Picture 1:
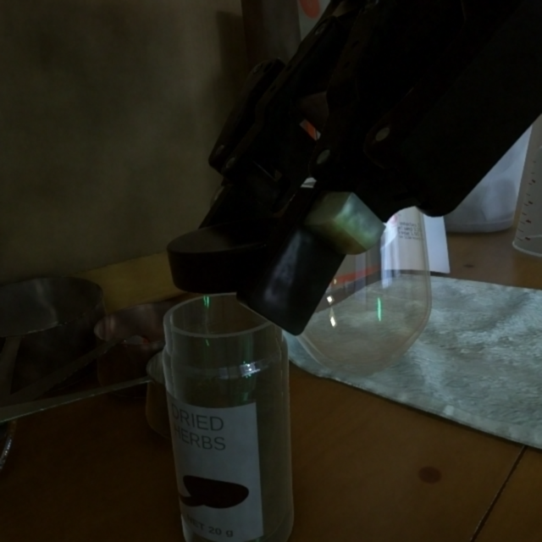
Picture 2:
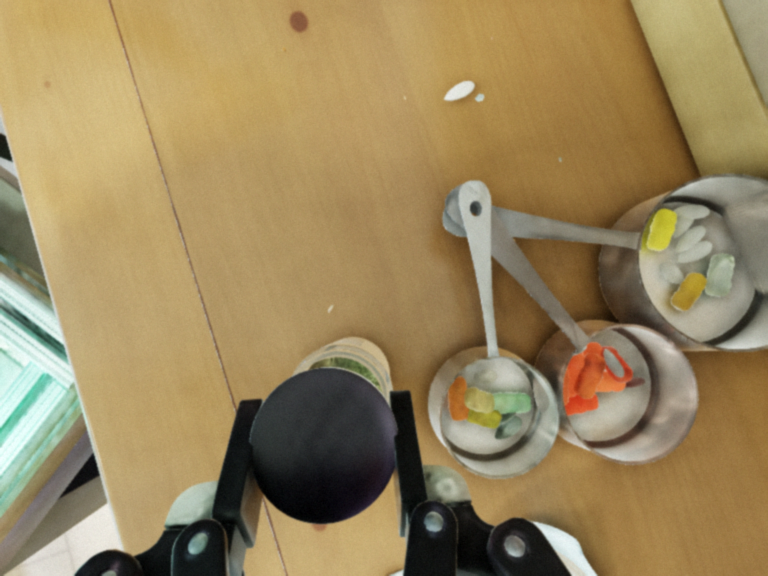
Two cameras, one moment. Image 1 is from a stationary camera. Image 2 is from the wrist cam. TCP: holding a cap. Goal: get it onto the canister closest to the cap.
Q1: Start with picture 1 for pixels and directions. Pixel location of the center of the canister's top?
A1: (223, 312)
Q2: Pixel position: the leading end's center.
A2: (241, 269)
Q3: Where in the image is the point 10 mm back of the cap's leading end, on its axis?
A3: (236, 239)
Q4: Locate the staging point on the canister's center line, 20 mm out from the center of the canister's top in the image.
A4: (218, 253)
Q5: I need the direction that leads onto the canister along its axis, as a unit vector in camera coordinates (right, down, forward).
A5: [0.04, 0.96, 0.29]
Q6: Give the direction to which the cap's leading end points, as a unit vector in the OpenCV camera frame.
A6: [0.15, 0.94, 0.29]
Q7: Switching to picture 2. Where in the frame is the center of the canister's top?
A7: (336, 405)
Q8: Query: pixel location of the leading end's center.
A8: (327, 436)
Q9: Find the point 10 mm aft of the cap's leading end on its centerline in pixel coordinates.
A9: (325, 442)
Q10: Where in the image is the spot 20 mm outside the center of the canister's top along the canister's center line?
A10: (329, 418)
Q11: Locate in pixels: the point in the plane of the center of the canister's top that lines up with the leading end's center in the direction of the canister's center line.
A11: (333, 425)
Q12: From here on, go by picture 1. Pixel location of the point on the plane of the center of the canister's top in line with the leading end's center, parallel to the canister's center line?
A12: (244, 309)
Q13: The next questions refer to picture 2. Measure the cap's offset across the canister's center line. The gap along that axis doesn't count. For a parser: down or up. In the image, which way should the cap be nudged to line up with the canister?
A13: up
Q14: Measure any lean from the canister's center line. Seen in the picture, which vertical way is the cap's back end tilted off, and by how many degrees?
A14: Up, 6°
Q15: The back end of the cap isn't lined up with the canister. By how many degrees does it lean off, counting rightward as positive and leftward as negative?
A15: +2°
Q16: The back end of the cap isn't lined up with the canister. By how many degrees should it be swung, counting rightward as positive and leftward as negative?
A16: -2°
